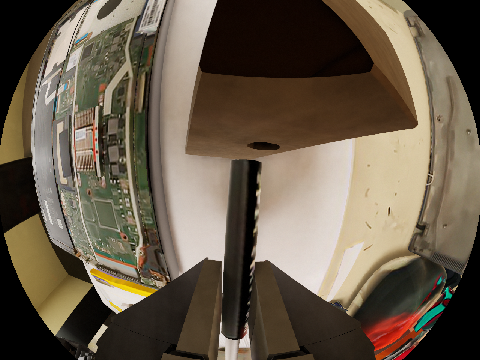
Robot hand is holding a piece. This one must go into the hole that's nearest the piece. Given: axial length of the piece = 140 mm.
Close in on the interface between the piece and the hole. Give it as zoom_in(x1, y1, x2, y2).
zoom_in(160, 110, 320, 270)
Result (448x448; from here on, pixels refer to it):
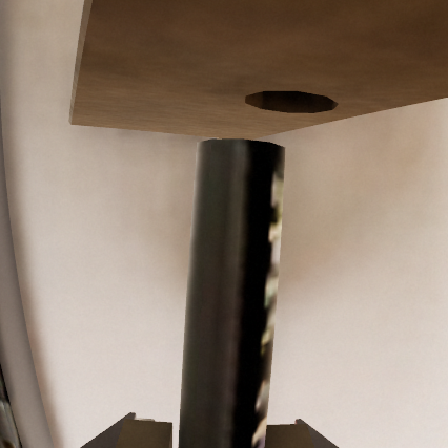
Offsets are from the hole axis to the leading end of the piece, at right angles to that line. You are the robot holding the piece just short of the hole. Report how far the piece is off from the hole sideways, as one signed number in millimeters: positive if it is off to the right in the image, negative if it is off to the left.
-5.0 mm
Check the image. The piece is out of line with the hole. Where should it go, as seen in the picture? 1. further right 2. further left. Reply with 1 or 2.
1
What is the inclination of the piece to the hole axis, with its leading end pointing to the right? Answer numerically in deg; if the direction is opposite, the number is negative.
-0.1
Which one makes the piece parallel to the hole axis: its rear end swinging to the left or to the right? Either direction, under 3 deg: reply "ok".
ok
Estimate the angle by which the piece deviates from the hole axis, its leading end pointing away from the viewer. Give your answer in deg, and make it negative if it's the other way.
-0.9
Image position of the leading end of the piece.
x=242, y=144
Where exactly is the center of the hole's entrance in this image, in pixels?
x=291, y=103
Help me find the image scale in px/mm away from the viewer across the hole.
1.9
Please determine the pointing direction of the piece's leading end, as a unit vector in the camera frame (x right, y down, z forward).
[0.06, -1.00, -0.02]
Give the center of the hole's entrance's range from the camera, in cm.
5.1 cm
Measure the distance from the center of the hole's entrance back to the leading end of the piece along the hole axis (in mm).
4.9
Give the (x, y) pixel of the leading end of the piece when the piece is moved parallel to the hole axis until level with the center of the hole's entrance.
x=245, y=99
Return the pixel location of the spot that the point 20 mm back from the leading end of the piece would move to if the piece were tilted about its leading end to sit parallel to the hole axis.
x=230, y=328
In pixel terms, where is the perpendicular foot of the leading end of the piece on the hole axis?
x=289, y=147
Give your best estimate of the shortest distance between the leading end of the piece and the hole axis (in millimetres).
5.1
